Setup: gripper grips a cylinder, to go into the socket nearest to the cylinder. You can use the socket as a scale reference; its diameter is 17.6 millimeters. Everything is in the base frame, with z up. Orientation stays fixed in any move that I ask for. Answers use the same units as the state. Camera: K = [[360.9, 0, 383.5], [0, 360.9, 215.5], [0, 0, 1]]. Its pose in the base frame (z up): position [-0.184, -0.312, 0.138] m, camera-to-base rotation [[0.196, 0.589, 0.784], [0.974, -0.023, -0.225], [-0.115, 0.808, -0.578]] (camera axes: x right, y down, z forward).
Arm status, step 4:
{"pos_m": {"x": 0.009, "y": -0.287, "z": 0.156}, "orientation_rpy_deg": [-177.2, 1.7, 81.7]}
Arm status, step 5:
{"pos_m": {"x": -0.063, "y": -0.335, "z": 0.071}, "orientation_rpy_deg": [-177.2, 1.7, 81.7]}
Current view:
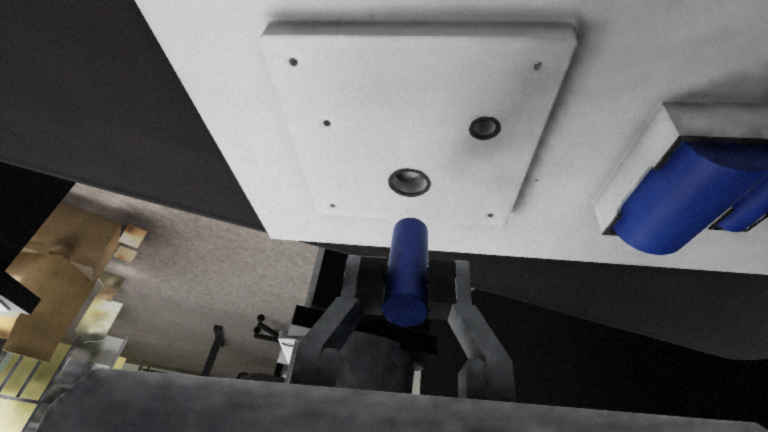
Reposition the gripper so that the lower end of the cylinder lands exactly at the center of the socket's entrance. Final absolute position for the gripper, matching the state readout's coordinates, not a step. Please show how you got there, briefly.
Now at {"x": -0.063, "y": -0.335, "z": 0.071}
Move by {"x": 0.001, "y": -0.003, "z": -0.031}
x: -0.063 + 0.001 = -0.062
y: -0.335 - 0.003 = -0.338
z: 0.071 - 0.031 = 0.040
Answer: {"x": -0.062, "y": -0.338, "z": 0.040}
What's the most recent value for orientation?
[-177.2, 1.7, 81.7]
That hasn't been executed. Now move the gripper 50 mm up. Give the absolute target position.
{"x": -0.063, "y": -0.335, "z": 0.121}
